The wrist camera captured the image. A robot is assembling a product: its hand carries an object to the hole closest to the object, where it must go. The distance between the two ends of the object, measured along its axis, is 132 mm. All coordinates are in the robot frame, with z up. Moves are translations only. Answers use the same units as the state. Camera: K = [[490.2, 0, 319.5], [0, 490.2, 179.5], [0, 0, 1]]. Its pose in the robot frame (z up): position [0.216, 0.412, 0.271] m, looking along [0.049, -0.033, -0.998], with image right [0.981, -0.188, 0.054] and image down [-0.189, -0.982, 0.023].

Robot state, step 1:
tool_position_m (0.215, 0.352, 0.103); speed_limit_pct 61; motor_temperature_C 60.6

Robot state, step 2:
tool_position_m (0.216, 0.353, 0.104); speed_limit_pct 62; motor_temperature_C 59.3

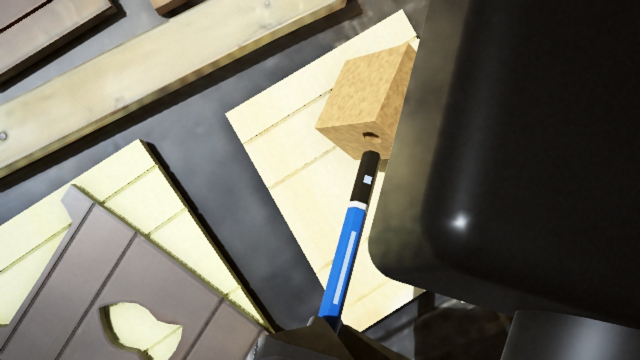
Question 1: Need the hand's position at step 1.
(0.215, 0.352, 0.103)
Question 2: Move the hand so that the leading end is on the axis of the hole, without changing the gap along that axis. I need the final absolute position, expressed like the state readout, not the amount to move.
(0.213, 0.352, 0.097)
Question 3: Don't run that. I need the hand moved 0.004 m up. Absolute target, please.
(0.216, 0.353, 0.108)
